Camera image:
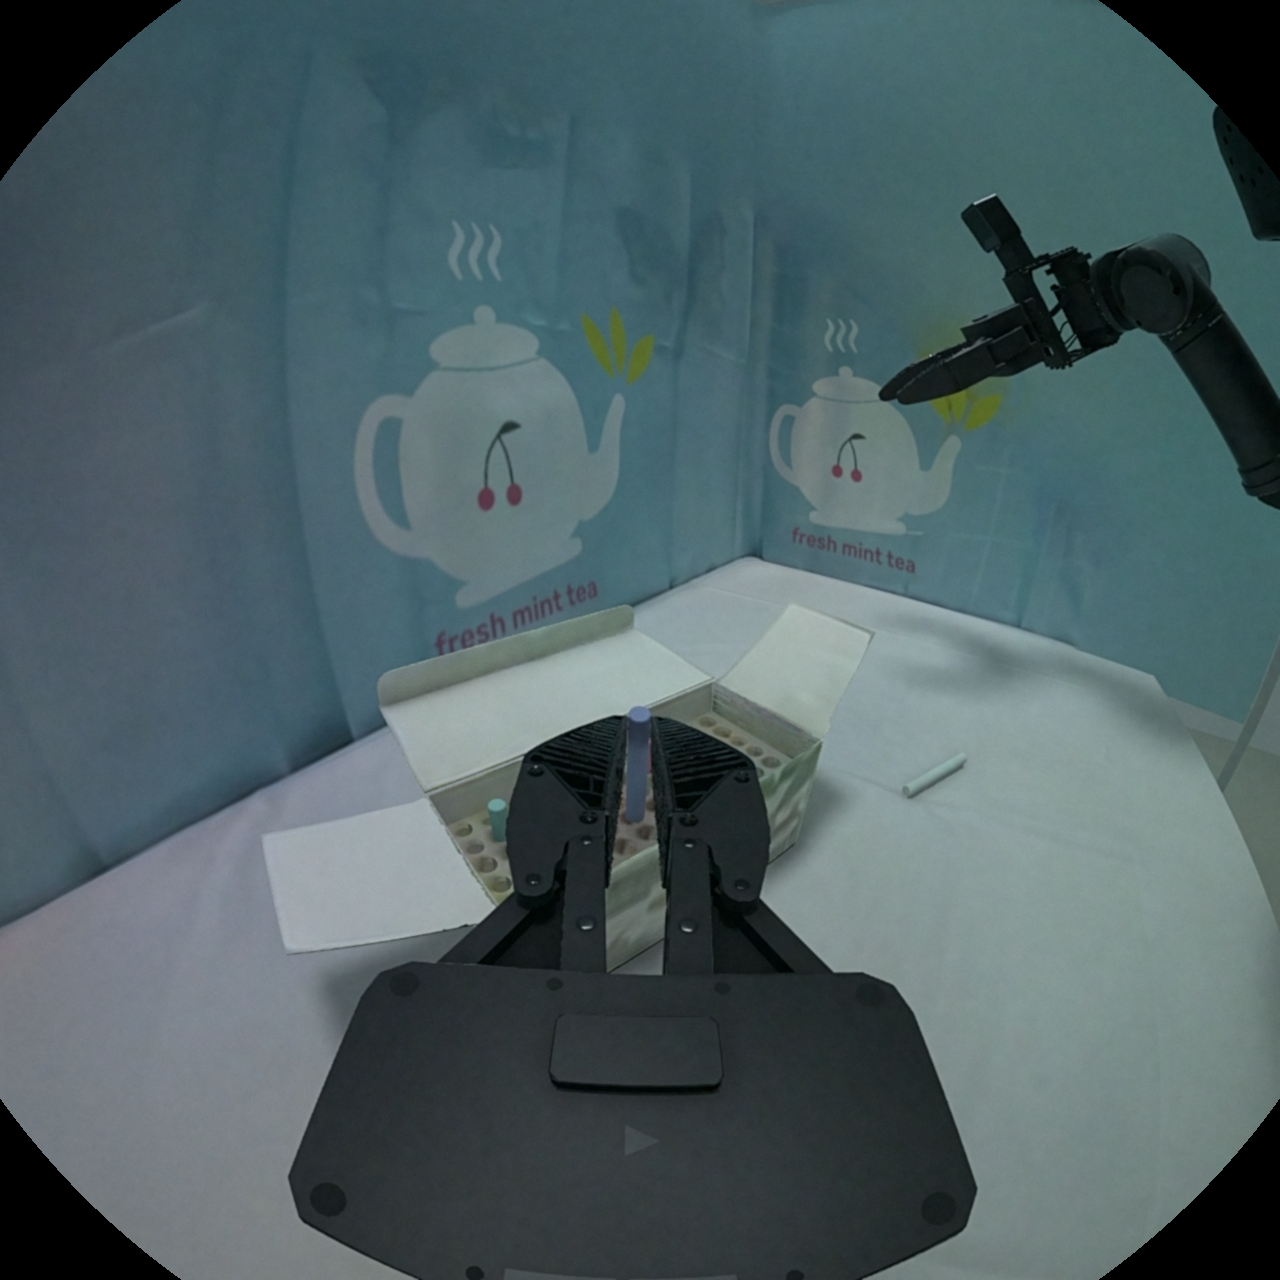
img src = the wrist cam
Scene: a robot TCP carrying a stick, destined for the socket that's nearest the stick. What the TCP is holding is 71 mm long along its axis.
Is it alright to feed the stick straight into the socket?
No. Swing the stick's tail end 17° further from the camera, pivoting on its bottom. Then slide it straight in.
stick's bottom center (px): (635, 814)
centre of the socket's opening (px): (634, 817)
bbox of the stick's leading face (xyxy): [625, 806, 644, 823]
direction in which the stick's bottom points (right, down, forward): [-0.03, 0.74, 0.67]
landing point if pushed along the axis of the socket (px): (635, 818)
